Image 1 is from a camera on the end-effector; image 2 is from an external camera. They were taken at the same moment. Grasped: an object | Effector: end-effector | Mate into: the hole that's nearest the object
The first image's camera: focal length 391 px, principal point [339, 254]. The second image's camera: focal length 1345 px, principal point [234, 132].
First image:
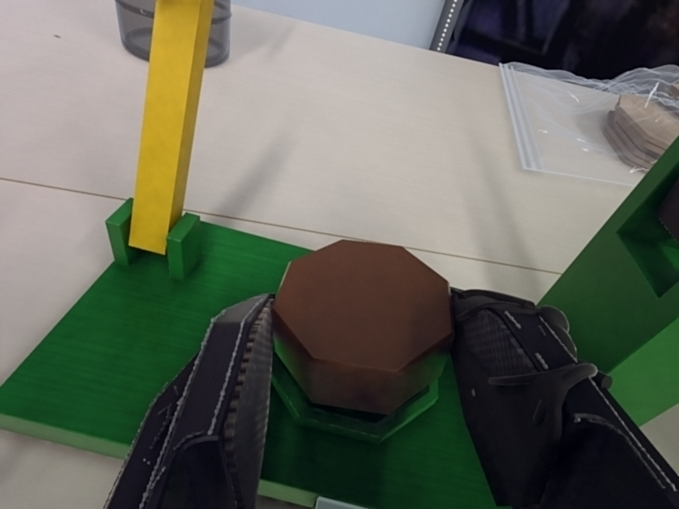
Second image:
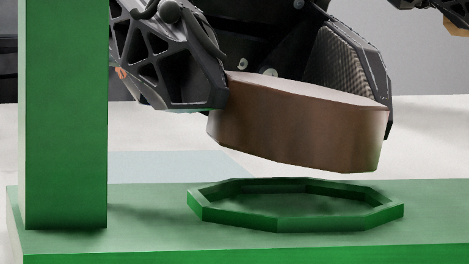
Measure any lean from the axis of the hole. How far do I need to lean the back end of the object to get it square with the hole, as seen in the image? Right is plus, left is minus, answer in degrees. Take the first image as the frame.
10°

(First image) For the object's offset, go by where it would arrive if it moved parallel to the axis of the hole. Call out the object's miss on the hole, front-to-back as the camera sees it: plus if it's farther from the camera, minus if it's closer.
-5.5 mm
